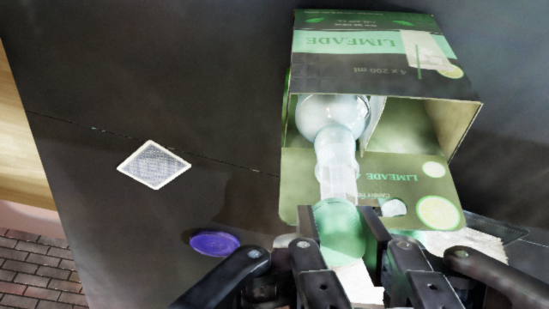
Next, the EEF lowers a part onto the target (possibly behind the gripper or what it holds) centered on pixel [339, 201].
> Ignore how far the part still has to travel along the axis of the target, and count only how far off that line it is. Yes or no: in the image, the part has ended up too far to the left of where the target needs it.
Yes
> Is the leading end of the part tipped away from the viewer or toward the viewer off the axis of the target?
away
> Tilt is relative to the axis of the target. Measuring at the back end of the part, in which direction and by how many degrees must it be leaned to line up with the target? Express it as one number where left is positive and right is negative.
+6°
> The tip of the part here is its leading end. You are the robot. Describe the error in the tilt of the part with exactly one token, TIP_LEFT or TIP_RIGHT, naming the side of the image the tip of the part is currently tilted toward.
TIP_LEFT
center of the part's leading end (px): x=332, y=215
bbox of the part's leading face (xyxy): [308, 197, 357, 231]
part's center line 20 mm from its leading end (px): x=339, y=246
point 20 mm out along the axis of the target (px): x=342, y=236
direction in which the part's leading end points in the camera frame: [0.01, -0.56, 0.83]
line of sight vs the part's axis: 46 deg
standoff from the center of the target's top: 0.008 m
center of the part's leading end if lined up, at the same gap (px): x=340, y=214
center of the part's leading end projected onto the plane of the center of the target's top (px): x=331, y=201
